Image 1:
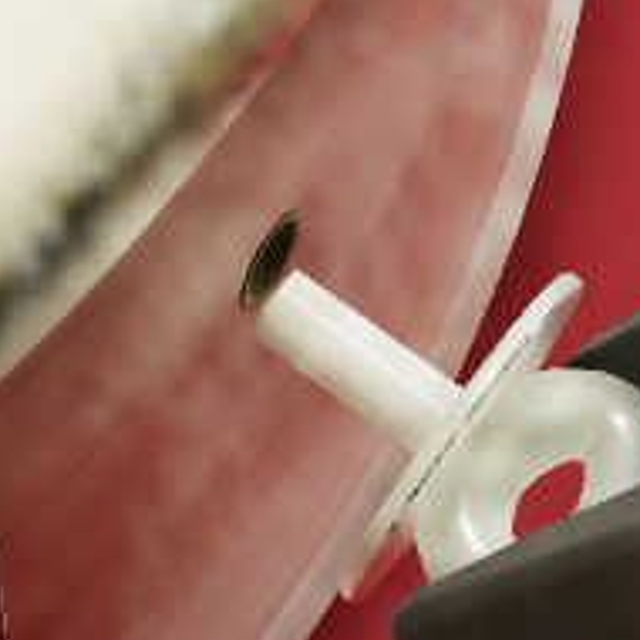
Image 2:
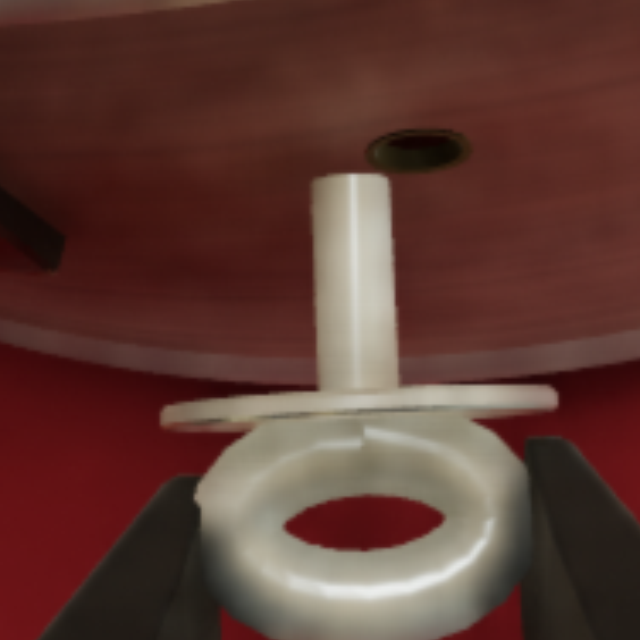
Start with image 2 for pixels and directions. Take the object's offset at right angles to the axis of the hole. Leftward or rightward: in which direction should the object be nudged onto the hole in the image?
Rightward

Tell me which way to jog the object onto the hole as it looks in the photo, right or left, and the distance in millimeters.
Right, 5 millimeters

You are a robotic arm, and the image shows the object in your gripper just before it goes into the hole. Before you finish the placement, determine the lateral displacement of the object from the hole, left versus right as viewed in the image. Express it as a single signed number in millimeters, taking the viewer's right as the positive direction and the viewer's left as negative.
-5 mm

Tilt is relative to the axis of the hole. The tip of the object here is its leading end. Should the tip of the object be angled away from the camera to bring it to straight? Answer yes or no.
yes

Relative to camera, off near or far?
Near

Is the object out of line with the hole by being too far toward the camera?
Yes

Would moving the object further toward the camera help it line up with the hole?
No
